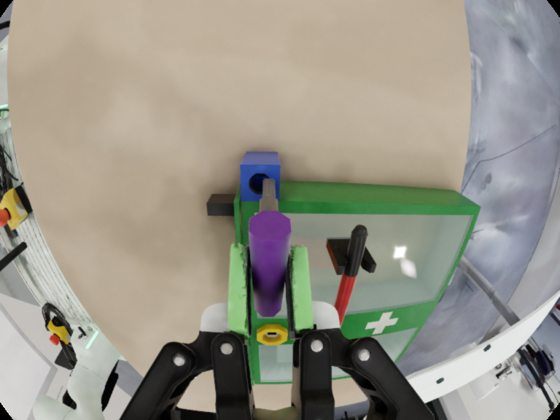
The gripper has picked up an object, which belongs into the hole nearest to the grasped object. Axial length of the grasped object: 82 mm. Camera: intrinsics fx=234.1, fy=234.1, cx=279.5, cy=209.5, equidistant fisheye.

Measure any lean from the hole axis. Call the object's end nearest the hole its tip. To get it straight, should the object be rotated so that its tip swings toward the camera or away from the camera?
Away from the camera
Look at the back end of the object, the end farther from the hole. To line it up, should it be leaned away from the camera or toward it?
Toward it
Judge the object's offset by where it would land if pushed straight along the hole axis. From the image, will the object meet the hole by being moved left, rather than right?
Yes
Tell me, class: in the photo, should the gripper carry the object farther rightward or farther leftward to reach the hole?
It should carry it farther leftward.
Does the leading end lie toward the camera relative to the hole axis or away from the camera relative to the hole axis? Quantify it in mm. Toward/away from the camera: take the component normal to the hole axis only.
Toward, 3.1 mm
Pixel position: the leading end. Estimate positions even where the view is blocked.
(268, 182)
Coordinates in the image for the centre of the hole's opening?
(260, 183)
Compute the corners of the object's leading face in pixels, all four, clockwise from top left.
(263, 177), (274, 177), (273, 186), (263, 186)
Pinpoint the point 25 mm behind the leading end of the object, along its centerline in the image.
(268, 205)
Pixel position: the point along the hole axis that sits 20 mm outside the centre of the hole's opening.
(259, 194)
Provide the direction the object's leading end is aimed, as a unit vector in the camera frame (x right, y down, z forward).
[-0.03, -0.67, 0.74]
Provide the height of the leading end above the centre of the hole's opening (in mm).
4.2 mm
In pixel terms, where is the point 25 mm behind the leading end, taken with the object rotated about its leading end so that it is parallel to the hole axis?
(269, 195)
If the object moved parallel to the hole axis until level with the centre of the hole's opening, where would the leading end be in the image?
(268, 180)
